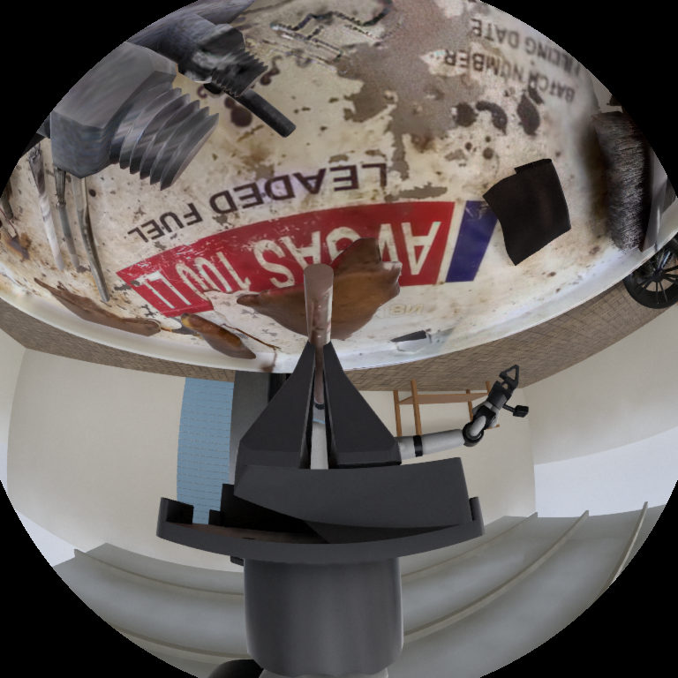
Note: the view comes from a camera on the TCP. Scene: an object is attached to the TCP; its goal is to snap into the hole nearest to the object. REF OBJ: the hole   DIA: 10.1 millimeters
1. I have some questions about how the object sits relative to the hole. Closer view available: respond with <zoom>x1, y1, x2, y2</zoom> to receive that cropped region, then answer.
<zoom>260, 350, 360, 450</zoom>
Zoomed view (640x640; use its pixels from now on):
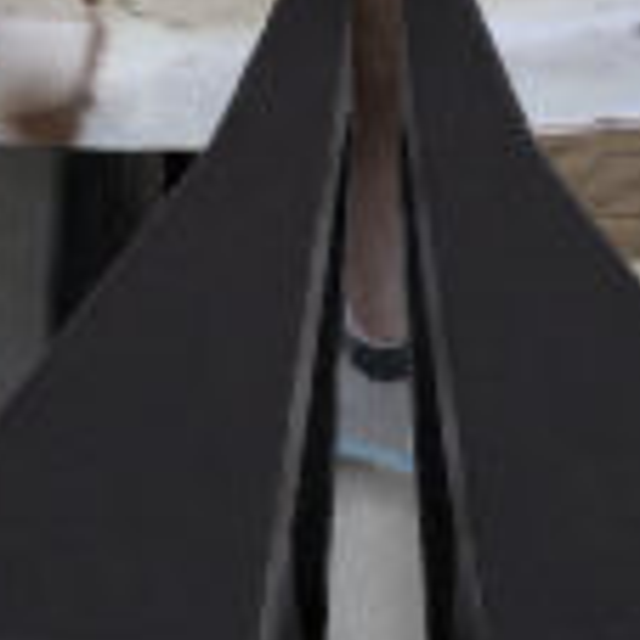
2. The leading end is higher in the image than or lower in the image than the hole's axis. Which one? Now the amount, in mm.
higher, 0.3 mm
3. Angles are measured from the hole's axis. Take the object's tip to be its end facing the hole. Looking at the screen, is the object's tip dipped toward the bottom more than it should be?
Yes
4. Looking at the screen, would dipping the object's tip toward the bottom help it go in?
No
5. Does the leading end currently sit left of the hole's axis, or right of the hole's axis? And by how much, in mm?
left, 0.1 mm
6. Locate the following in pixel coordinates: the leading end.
(385, 315)
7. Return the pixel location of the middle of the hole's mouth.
(387, 342)
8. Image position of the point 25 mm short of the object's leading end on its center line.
(382, 204)
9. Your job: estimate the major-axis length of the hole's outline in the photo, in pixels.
83 px
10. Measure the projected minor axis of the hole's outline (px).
79 px
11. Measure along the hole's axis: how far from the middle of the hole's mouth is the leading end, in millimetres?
Hard to tell when looking along the axis: probably 0 to 19 mm. A side view would settle it.
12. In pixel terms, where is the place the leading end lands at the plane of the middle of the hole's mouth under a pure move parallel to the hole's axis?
(386, 339)
